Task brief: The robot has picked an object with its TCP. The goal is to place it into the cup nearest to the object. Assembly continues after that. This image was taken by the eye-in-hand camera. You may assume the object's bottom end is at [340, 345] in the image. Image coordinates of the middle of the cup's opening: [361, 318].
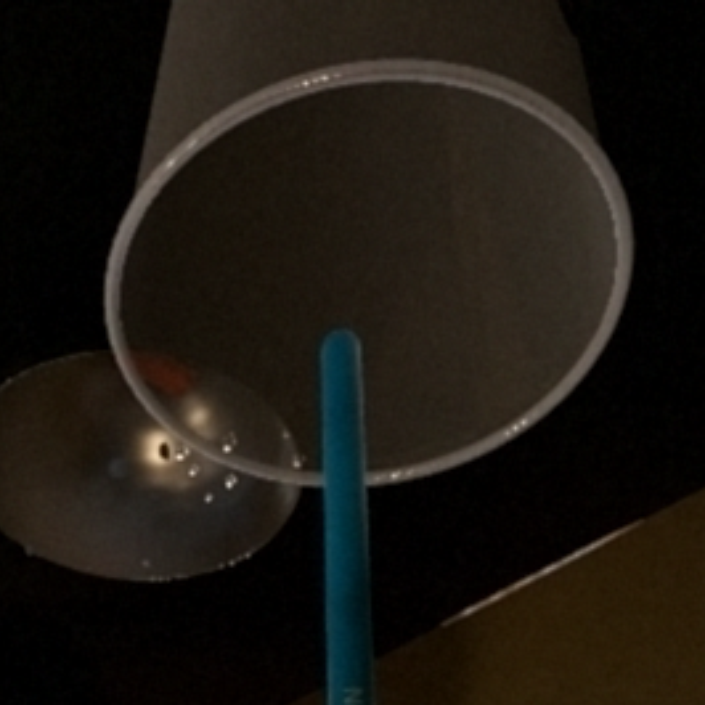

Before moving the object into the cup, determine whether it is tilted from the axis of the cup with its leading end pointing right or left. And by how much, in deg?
left, 1 degree
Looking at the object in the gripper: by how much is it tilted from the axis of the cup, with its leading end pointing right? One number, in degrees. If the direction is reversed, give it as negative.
-1
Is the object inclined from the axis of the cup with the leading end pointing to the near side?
no
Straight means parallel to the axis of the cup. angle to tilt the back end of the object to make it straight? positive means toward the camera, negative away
-12°
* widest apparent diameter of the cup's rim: 506 px
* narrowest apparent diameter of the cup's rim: 391 px
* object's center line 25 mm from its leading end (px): [343, 434]
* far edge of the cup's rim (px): [358, 481]
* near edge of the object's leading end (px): [340, 327]
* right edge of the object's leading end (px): [359, 343]
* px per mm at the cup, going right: 5.3
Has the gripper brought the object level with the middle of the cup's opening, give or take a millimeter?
no
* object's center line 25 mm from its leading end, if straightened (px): [339, 457]
